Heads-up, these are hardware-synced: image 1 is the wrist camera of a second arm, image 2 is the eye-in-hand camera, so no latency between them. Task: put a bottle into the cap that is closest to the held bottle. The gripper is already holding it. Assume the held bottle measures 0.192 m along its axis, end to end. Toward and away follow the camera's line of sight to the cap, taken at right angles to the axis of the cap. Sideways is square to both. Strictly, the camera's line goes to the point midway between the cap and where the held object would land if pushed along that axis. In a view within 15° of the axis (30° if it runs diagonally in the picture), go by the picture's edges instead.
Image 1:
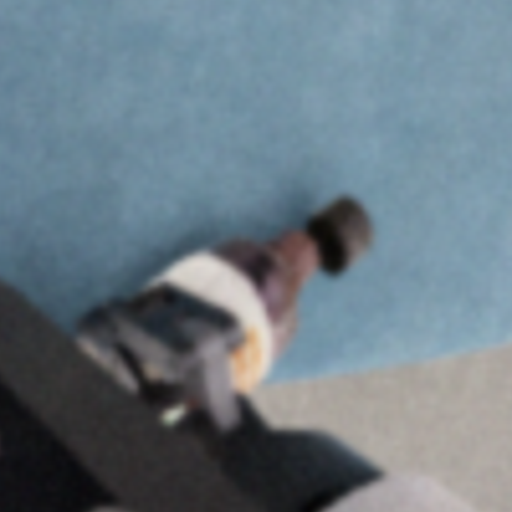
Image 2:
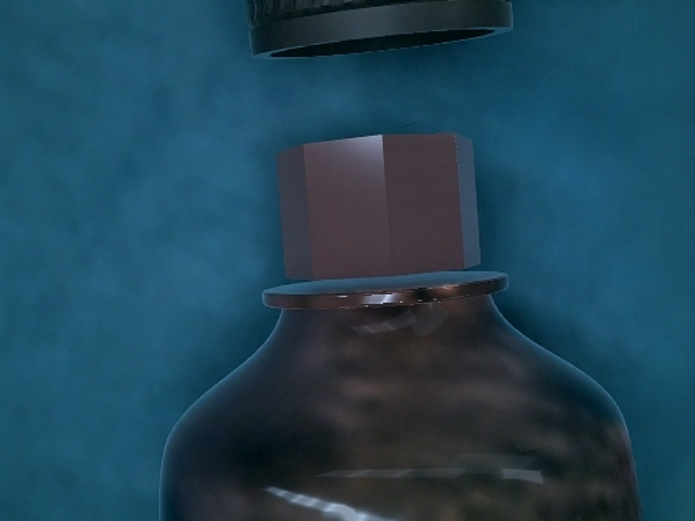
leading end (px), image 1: (299, 251)
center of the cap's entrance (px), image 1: (325, 245)
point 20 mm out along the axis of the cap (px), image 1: (295, 268)
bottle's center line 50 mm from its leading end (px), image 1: (230, 312)
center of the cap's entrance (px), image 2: (381, 44)
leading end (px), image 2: (374, 146)
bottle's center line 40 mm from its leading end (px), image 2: (396, 452)
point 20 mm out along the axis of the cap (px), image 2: (397, 210)
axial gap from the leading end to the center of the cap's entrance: 12.3 mm
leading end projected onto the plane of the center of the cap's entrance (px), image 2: (365, 48)
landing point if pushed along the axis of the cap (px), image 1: (317, 237)
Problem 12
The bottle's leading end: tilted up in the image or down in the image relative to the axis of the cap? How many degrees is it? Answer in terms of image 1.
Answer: up, 5°
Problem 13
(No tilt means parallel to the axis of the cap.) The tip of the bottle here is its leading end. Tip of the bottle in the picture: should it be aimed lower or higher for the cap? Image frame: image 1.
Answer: lower
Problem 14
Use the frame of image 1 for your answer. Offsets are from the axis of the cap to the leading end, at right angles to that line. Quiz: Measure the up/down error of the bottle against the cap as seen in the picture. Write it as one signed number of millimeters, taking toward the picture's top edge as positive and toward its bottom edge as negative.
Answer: +5.5 mm
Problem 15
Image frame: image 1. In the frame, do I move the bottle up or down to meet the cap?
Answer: down
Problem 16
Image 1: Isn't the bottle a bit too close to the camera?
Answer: No
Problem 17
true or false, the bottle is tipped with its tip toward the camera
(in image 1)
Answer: false
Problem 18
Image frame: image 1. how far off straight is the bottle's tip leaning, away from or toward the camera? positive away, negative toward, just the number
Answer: +8°
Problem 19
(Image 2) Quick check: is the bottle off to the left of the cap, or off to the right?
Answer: It's off to the left.
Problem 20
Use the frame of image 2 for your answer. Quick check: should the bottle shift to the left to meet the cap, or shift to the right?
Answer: It should shift to the right.
